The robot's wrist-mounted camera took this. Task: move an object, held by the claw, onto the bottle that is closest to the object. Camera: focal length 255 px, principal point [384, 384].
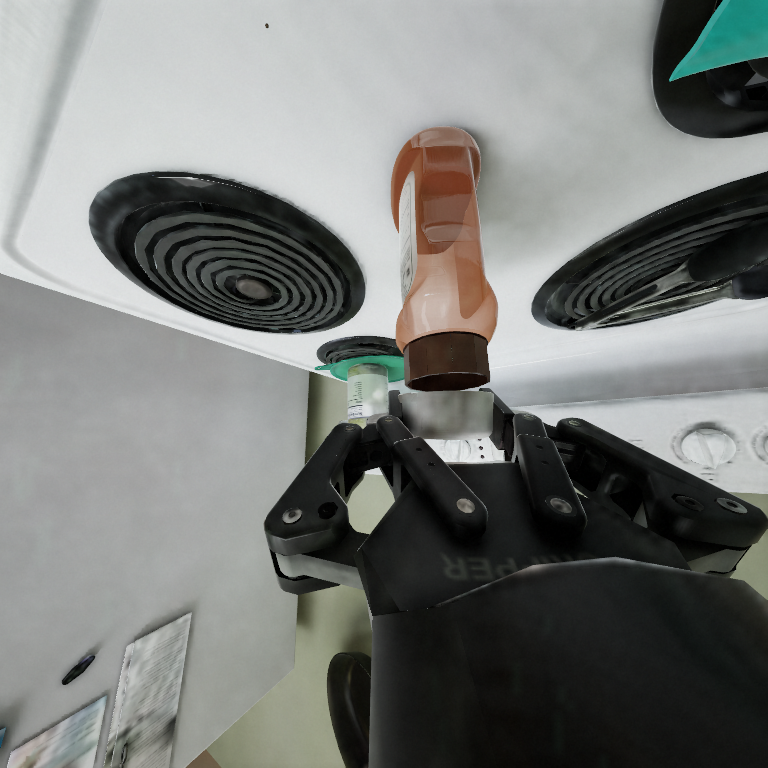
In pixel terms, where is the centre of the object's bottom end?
[443, 394]
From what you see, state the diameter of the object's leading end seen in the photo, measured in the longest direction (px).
96
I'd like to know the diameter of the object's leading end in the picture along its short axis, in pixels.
7
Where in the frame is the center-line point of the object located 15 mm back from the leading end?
[444, 420]
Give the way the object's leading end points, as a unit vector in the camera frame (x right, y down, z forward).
[0.00, -0.99, 0.12]
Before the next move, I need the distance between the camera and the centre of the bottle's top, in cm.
15.1 cm
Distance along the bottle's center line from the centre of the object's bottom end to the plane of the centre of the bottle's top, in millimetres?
5 mm
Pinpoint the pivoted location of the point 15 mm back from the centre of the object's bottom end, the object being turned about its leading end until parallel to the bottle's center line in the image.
[445, 420]
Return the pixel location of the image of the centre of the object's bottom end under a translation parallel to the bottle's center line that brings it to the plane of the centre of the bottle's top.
[443, 386]
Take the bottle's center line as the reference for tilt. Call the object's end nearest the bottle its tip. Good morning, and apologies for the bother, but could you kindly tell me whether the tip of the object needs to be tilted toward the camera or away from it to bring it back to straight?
Away
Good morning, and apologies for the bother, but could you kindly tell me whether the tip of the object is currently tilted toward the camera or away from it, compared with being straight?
Toward
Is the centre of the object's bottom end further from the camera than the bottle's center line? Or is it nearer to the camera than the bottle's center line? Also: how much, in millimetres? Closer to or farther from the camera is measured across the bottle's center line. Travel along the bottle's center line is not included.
Can't tell exactly from this view: somewhere between 2 mm nearer and 9 mm further. A closer look or another angle would help.
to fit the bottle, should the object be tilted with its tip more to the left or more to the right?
left
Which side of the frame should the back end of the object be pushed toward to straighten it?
Right
